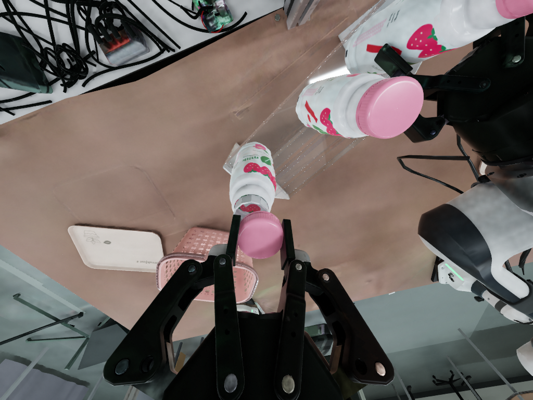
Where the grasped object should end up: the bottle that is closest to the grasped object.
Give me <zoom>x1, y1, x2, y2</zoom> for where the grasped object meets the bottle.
<zoom>210, 180, 310, 280</zoom>
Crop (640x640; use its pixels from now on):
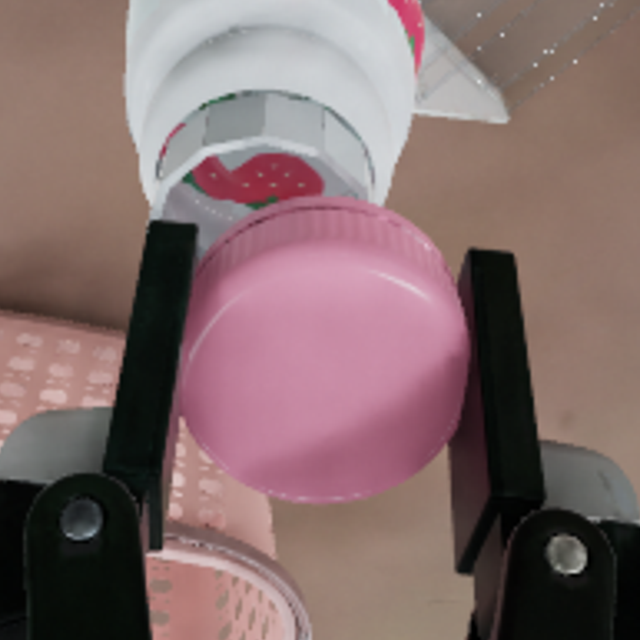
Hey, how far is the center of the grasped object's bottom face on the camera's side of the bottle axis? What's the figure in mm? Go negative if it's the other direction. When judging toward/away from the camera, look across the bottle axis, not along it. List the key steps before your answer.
Leading end at (322, 323), bottle at (262, 236)
Gap along the axis ≈ 10.9 mm
Pushed straight on, it lands at (321, 277)
Its miss has a component of 40.8 px farther from the camera
Scale that way ≈ 5.4 px/mm
Offset = 40.8 / 5.4 = 7.6 mm
Answer: -7.6
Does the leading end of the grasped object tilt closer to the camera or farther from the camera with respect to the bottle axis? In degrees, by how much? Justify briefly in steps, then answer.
If it were straight, the grasped object would be seen about 40° from end-on
It's seen about 30° from end-on
Its tail end leans 40 - 30 = 10° closer to the camera, so its leading end points farther from the camera
Answer: 10° farther
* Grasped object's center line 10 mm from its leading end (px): (324, 360)
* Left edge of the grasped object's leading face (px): (182, 323)
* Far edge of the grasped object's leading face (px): (319, 442)
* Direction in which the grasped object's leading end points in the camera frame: [-0.05, -0.33, 0.94]
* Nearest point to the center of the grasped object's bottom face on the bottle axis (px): (260, 281)
